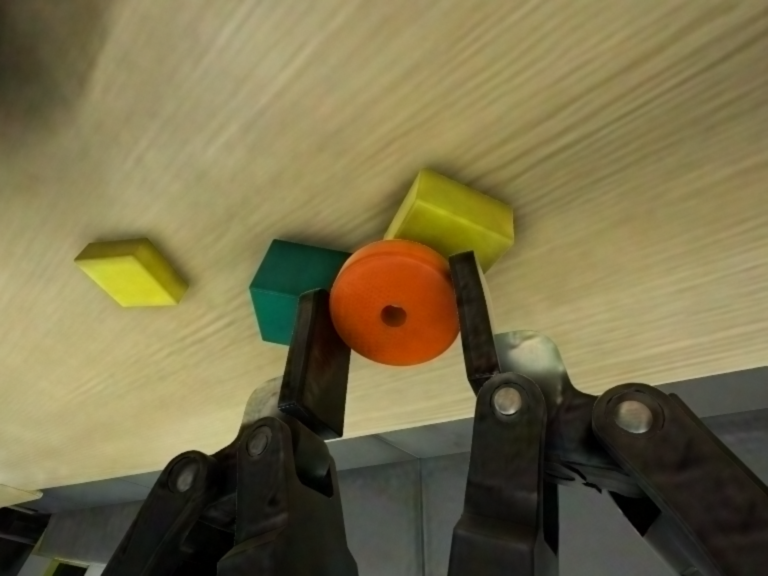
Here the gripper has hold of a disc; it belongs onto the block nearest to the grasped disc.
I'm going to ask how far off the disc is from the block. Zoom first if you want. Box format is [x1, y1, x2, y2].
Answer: [220, 140, 580, 500]
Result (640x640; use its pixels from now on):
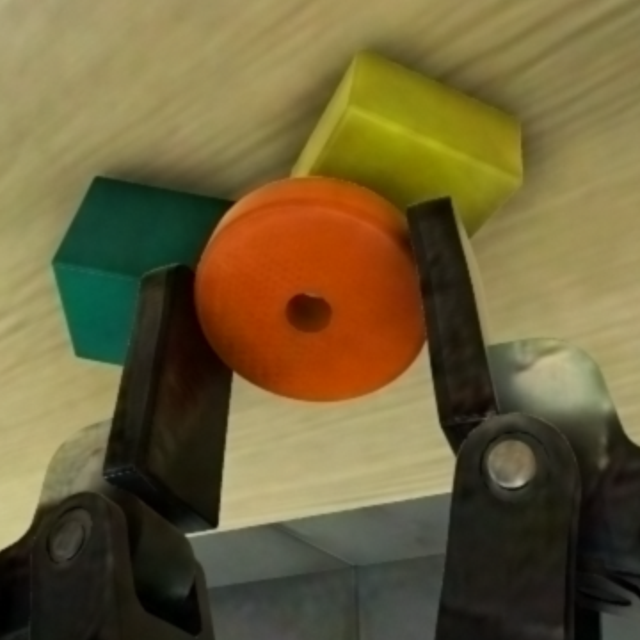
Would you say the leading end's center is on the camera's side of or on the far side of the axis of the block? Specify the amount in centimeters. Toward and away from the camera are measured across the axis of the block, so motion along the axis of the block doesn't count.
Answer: 0.6 cm to the far side
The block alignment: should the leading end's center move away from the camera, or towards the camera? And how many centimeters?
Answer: 0.6 cm towards
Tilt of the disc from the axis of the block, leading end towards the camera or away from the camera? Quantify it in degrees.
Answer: 19° away
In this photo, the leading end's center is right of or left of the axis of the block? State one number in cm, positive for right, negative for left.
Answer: -1.0
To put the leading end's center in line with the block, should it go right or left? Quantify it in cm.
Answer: 1.0 cm right
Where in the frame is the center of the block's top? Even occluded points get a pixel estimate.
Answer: (391, 209)
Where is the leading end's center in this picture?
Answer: (317, 277)
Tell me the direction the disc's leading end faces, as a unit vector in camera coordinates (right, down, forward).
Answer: [0.14, -0.50, 0.86]
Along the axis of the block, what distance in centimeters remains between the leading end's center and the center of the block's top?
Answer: 1.2 cm
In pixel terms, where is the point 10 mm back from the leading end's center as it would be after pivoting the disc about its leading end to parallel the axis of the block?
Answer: (308, 326)
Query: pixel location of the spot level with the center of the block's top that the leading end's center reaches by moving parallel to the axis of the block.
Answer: (327, 223)
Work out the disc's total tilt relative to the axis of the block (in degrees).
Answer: 19
